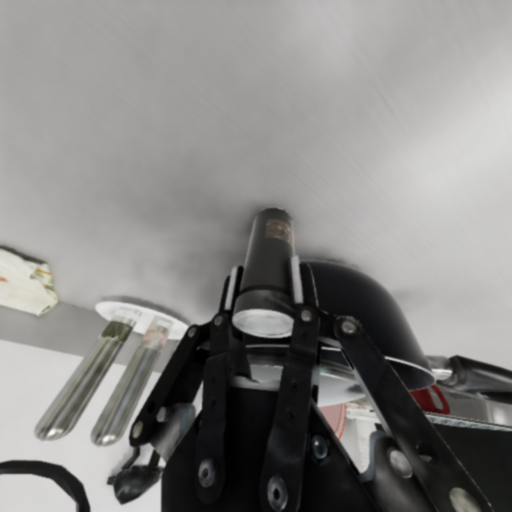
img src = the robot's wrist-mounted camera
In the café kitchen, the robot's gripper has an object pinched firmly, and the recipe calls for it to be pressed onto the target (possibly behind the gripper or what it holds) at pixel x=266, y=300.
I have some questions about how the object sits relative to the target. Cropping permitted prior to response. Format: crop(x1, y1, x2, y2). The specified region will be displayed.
crop(190, 230, 310, 350)
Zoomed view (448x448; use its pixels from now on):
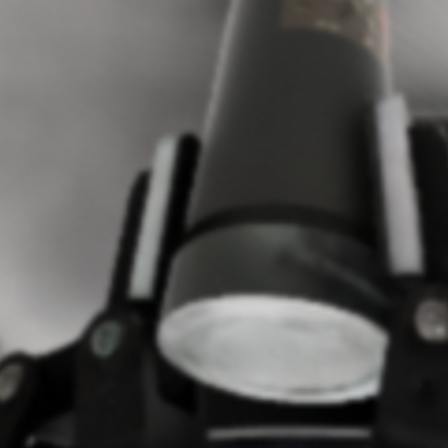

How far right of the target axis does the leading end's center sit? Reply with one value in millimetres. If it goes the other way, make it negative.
-0.1

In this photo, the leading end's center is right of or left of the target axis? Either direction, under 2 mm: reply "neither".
neither

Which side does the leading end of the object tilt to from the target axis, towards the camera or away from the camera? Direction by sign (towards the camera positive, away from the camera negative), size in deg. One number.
0
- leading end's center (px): (284, 286)
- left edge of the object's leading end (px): (170, 273)
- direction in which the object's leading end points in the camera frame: [0.12, -0.73, 0.68]
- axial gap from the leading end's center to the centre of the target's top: 5.2 mm
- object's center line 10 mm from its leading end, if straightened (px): (279, 342)
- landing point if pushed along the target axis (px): (286, 259)
